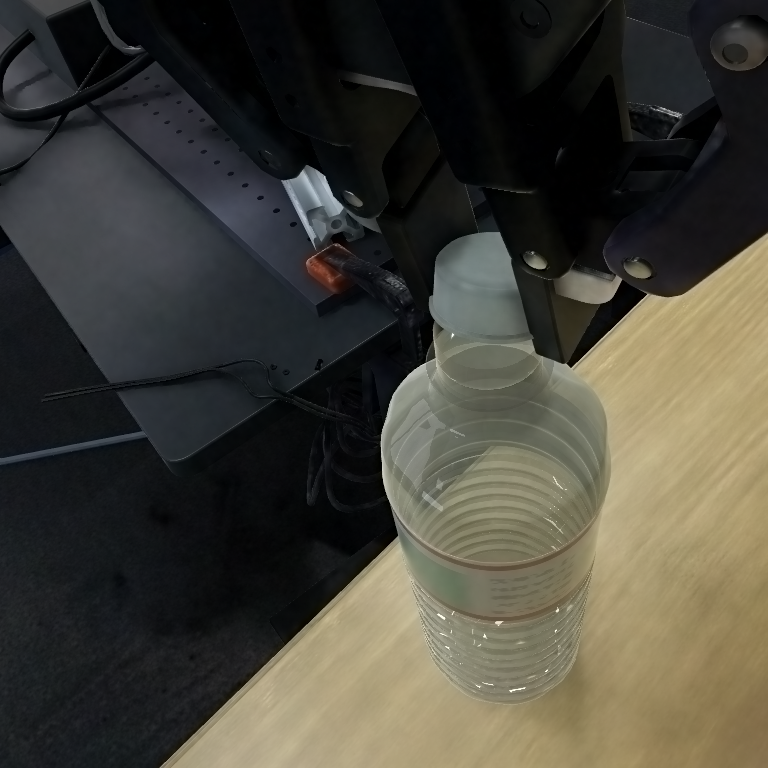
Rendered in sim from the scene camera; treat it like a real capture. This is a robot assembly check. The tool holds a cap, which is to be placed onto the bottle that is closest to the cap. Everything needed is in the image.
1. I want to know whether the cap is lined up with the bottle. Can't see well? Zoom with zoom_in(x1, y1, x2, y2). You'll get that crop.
zoom_in(370, 200, 620, 450)
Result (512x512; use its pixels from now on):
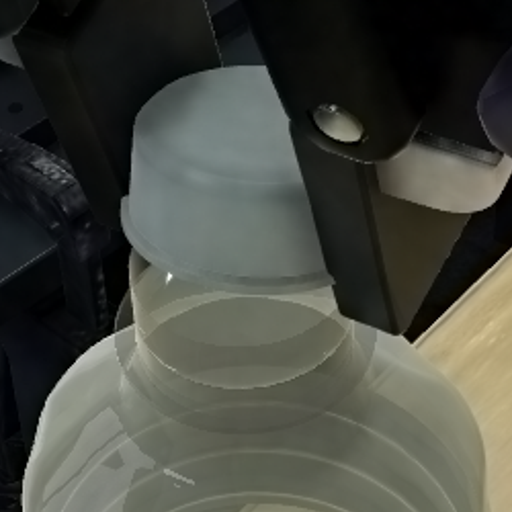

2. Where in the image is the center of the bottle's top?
(242, 303)

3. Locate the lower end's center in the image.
(252, 219)

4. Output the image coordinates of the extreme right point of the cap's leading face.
(386, 223)

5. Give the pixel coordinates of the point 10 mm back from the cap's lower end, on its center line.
(259, 140)

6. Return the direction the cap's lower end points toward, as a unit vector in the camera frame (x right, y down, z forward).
[0.02, 0.78, 0.63]

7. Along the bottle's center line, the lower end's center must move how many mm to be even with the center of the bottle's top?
11.0 mm

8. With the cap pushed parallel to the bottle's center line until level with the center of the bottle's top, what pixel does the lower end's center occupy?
(254, 285)

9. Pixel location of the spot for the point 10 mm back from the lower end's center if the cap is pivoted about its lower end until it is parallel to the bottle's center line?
(250, 151)

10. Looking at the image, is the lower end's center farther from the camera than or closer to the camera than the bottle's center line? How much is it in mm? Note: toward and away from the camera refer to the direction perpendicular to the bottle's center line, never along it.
Farther, 2.7 mm

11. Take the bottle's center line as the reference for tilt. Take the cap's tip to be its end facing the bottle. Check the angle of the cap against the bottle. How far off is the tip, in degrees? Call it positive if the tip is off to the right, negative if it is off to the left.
-6°

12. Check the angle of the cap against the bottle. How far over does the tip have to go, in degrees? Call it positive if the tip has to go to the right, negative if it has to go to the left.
+6°

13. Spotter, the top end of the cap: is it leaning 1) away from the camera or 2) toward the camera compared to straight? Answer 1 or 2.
1

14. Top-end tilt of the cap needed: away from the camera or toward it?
The top end needs tilting 12° toward the camera.

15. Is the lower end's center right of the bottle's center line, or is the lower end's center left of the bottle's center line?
Right

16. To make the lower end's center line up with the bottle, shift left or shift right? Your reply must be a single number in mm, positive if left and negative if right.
1.5
